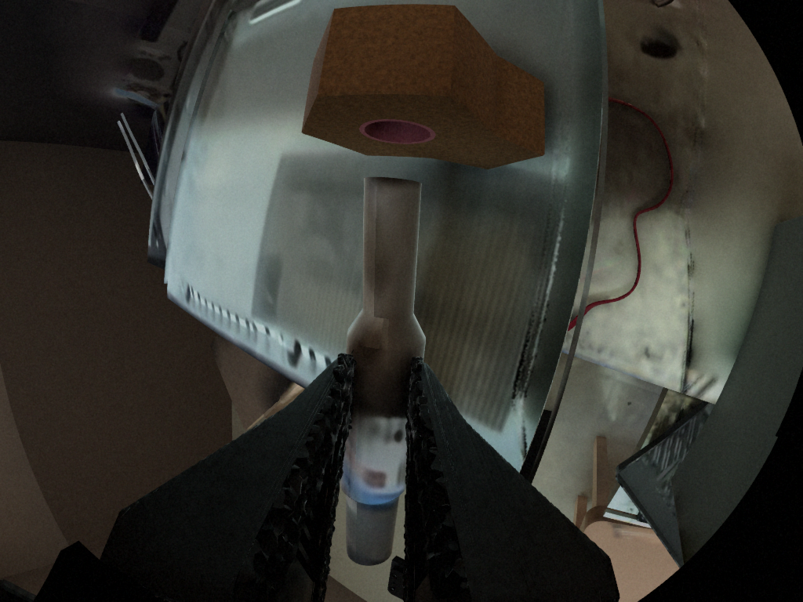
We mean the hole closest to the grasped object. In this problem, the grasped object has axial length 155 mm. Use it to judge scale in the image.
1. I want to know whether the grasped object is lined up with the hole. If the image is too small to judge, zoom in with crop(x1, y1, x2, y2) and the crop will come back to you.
crop(210, 30, 550, 370)
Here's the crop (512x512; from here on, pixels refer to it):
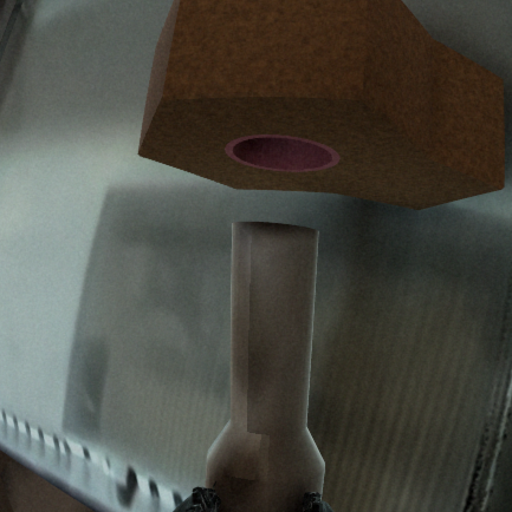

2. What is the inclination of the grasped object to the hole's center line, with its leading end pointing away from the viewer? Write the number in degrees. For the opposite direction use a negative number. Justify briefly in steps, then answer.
If it were straight, the grasped object would be seen about 78° from end-on
It's seen about 83° from end-on
Its tail end leans 83 - 78 = 5° away from the viewer, so its leading end points toward the viewer
=> -5

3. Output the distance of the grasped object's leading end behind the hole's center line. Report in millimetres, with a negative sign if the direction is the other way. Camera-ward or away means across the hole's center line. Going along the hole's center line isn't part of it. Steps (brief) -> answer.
Leading end at (275, 225), hole at (282, 154)
Gap along the axis ≈ 15.5 mm
Pushed straight in, it lands at (282, 151)
Its miss has a component of 3.3 px toward the viewer
Scale that way ≈ 1.68 px/mm
Offset = 3.3 / 1.68 = 2.0 mm
=> -2.0

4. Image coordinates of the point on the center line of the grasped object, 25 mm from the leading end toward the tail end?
(264, 352)

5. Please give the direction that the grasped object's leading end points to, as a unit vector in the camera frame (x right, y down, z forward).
[0.09, -0.97, -0.22]

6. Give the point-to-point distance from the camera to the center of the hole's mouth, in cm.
10.9 cm

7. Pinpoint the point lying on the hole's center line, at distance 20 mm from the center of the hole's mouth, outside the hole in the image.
(273, 249)

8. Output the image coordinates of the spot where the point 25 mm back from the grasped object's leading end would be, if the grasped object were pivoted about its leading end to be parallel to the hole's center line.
(265, 353)

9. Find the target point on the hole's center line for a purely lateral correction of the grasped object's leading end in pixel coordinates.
(275, 227)
